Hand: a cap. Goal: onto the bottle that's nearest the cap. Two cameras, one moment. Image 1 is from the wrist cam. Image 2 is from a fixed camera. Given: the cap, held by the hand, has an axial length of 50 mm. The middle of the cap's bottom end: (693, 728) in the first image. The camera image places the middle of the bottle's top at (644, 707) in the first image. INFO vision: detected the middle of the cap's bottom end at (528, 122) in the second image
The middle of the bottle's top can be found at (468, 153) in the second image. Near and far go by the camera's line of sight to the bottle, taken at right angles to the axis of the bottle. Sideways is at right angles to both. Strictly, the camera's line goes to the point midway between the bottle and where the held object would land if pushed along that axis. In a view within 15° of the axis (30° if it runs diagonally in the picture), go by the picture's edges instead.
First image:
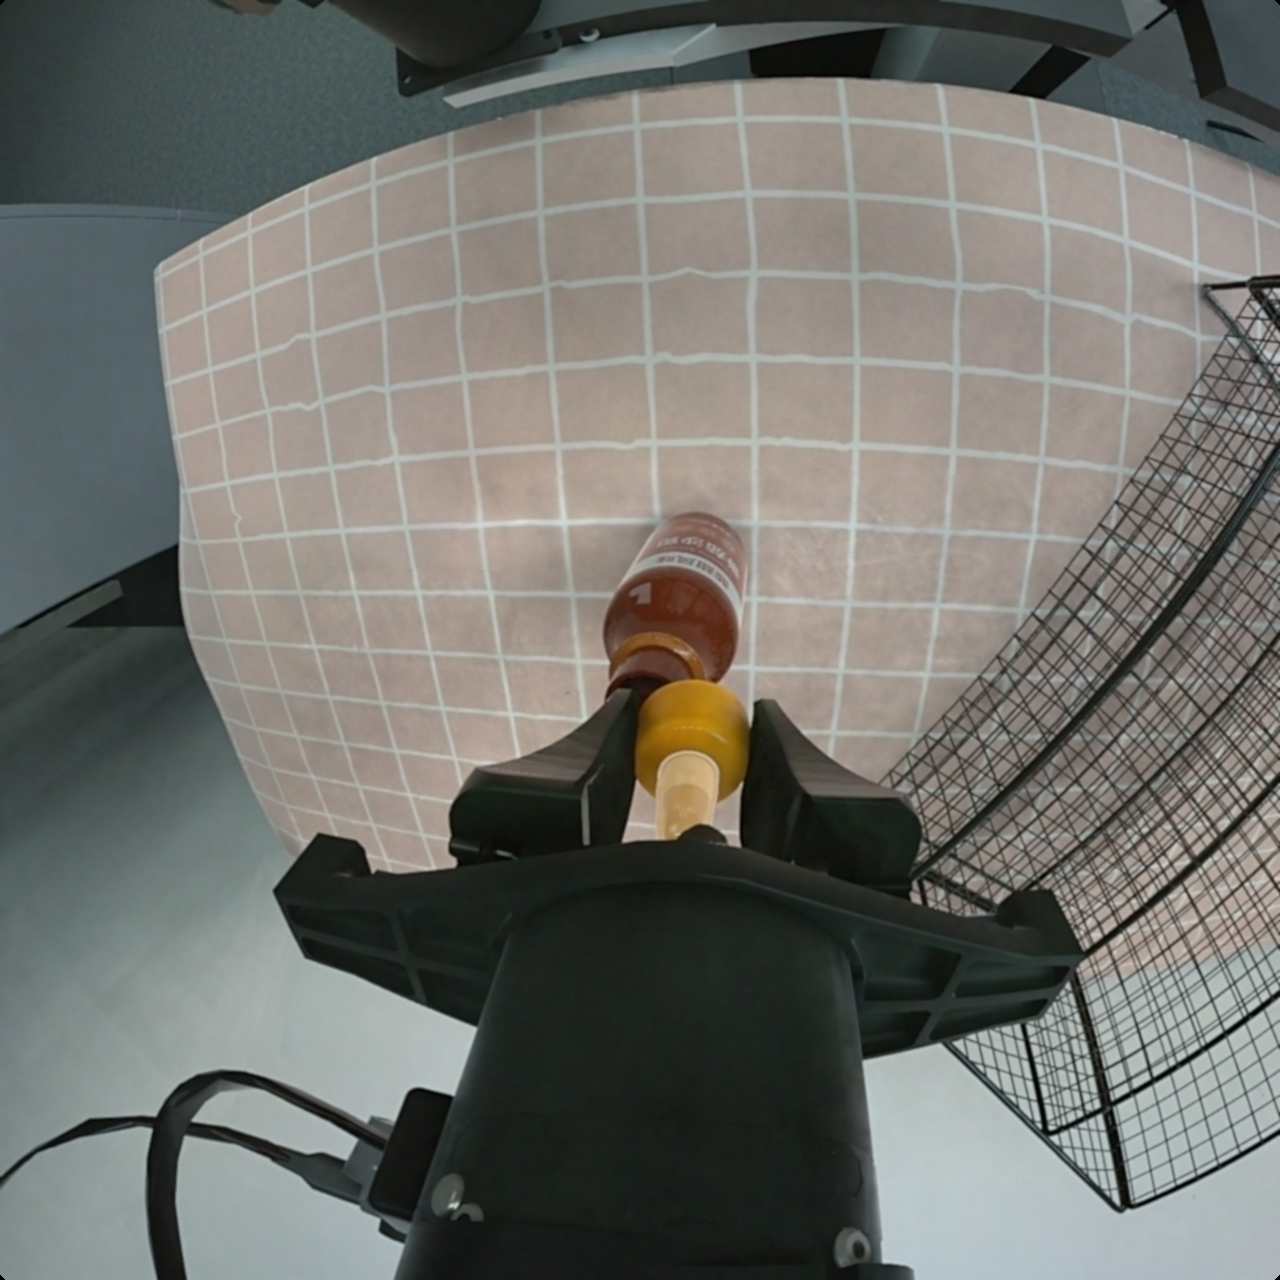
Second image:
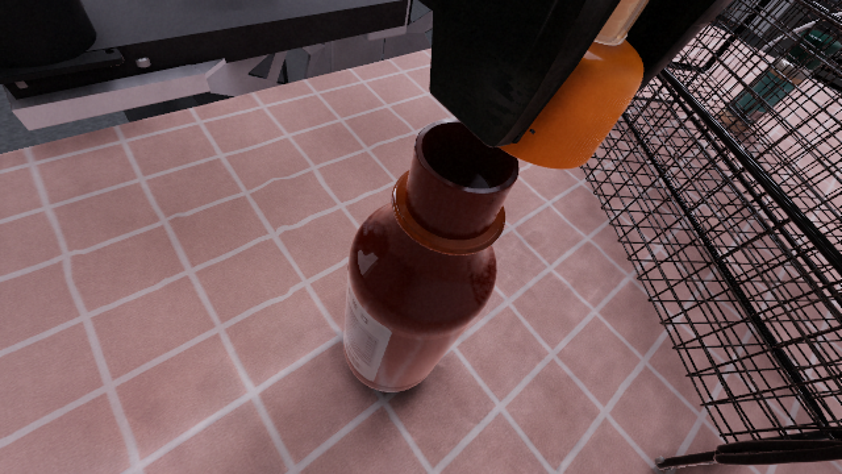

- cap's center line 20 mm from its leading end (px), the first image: (690, 771)
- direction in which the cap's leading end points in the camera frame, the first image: [0.11, -0.44, 0.89]
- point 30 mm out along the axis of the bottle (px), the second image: (524, 10)
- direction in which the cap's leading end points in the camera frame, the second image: [-0.27, 0.59, 0.76]
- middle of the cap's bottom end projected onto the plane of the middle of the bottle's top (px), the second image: (518, 140)
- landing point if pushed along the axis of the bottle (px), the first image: (695, 718)

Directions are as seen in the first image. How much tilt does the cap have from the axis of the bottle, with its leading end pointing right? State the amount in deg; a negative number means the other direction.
-5

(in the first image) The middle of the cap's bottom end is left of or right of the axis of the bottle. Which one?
right

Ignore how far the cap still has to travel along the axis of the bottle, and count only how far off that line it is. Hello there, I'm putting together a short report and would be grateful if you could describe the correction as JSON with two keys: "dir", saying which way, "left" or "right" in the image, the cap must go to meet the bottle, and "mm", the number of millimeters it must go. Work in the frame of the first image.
{"dir": "left", "mm": 15.2}

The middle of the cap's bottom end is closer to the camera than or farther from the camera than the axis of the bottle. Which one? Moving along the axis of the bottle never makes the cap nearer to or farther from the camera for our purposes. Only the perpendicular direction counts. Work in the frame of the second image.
farther

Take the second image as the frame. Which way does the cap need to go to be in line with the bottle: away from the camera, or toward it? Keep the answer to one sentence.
It needs to go toward the camera.

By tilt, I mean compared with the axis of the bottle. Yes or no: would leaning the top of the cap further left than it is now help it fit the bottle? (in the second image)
yes

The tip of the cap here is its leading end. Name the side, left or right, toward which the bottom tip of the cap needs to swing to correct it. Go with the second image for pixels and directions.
right
